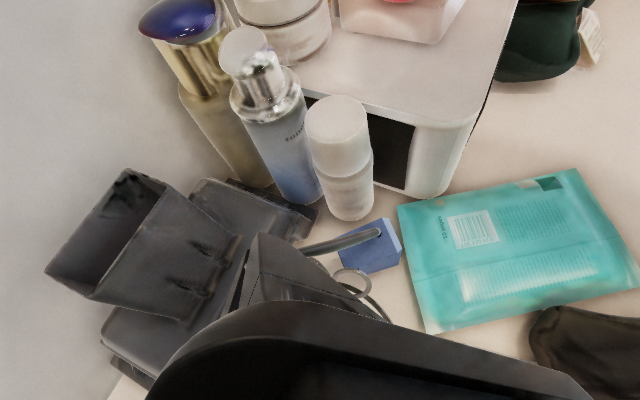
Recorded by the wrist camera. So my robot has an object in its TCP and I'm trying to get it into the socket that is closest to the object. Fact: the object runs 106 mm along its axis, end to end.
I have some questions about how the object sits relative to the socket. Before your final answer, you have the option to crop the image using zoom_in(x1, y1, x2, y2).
zoom_in(320, 180, 420, 280)
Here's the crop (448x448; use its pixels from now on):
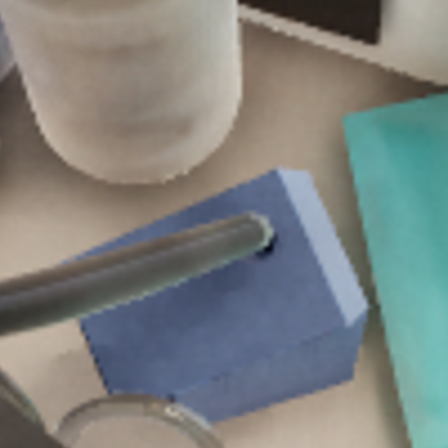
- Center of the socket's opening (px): (250, 237)
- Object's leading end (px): (251, 232)
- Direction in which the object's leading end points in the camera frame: [0.49, -0.01, 0.87]
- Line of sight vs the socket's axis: 9 degrees
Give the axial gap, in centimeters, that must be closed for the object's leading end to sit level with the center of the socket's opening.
Hard to tell when looking along the axis: roughly 0.2 to 2.3 cm. A look from the side would help.
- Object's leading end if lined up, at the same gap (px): (240, 239)
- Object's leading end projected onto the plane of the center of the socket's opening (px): (260, 230)
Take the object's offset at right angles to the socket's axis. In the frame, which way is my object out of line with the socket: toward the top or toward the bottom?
top
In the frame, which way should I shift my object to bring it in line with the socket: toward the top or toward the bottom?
bottom
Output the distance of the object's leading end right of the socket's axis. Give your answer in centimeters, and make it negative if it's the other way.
0.1
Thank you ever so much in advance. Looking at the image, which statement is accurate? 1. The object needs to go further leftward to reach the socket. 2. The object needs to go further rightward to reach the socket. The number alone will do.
1
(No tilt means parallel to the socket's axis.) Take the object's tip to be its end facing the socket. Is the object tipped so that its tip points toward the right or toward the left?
Its tip points toward the right.
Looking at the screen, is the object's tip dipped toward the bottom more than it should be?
No
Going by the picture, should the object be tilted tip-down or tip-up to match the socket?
tip-down
